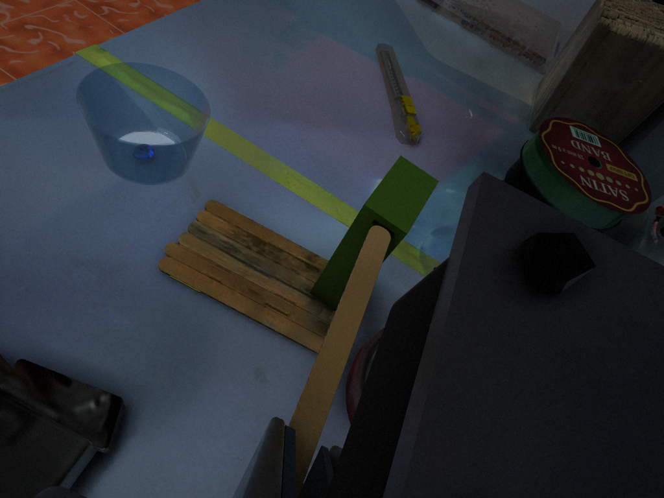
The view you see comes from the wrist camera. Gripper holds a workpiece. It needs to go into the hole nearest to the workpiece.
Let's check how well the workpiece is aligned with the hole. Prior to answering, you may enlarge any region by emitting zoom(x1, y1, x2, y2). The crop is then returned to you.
zoom(330, 180, 440, 290)
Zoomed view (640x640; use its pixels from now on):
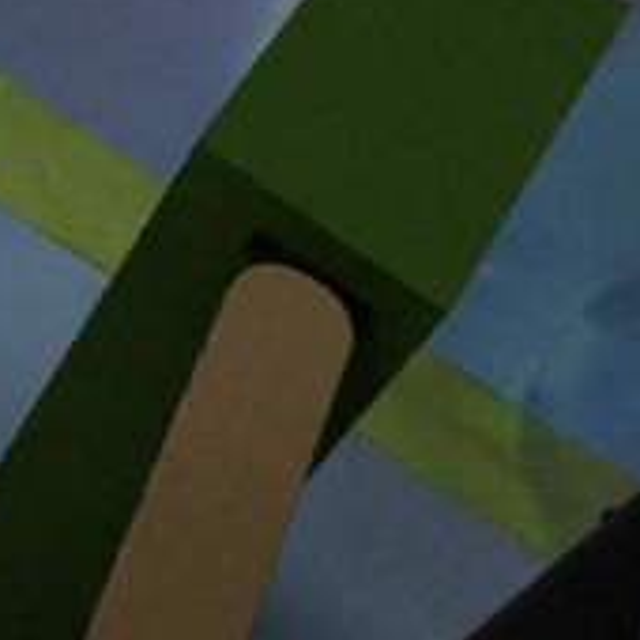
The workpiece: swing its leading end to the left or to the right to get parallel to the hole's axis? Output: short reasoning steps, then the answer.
Leading end at (303, 282)
20 mm back along its center line: (221, 495)
If it were straight, that would be at (179, 469)
The difference has a component of 49.4 px to the right
At about 15.16 px/mm, that's 49.4 / 15.16 = 3.3 mm
Its tail end leans asin(3.3 / 20) = 9° that way, so its leading end points to the left
Answer: Right
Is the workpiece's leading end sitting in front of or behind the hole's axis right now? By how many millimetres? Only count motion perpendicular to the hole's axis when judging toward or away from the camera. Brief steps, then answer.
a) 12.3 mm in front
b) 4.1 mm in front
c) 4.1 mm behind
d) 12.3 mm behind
Leading end at (303, 282), hole at (309, 282)
Gap along the axis ≈ 4.2 mm
Pushed straight in, it lands at (326, 246)
Its miss has a component of 39.1 px toward the viewer
Scale that way ≈ 9.46 px/mm
Offset = 39.1 / 9.46 = 4.1 mm
Answer: b
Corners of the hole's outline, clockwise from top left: (257, 227), (380, 312), (361, 336), (240, 252)
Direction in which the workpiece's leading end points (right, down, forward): [0.34, -0.73, 0.59]
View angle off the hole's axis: 47°
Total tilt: 9°
